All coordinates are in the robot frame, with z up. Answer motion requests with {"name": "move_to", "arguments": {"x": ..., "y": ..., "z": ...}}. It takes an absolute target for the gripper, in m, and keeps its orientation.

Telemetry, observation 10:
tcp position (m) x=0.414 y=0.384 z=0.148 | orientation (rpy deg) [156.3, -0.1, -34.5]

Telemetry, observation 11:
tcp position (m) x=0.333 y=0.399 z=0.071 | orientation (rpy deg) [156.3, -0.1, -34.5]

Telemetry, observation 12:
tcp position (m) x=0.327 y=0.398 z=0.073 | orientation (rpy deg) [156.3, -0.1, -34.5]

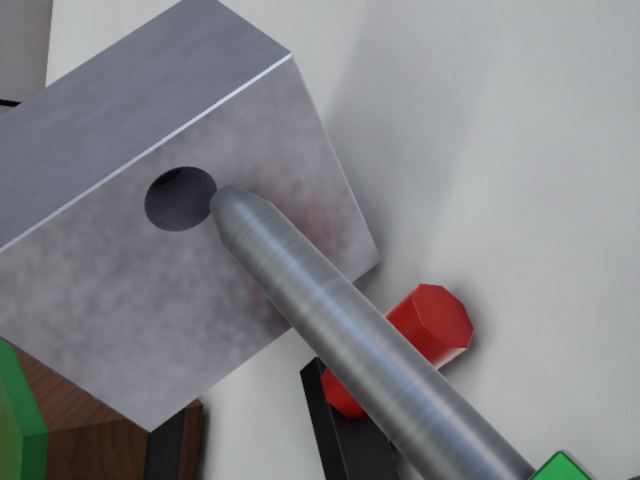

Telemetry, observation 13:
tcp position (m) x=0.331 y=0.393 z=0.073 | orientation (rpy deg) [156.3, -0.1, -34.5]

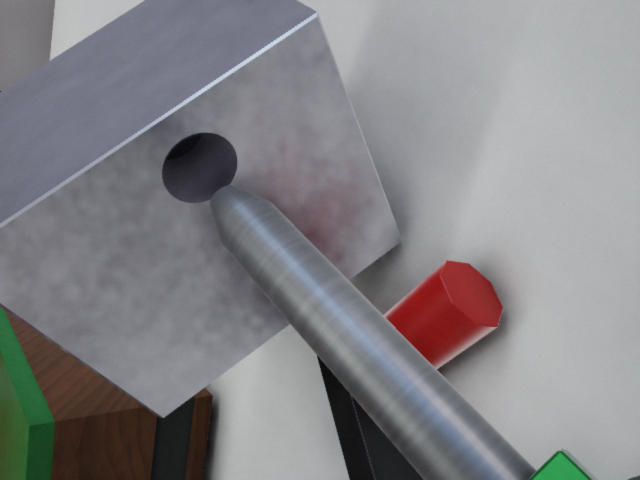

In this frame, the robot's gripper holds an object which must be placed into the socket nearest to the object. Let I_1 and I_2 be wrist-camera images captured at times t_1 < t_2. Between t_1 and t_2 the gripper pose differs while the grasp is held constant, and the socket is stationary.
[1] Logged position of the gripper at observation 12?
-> x=0.327 y=0.398 z=0.073
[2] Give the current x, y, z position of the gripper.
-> x=0.331 y=0.393 z=0.073
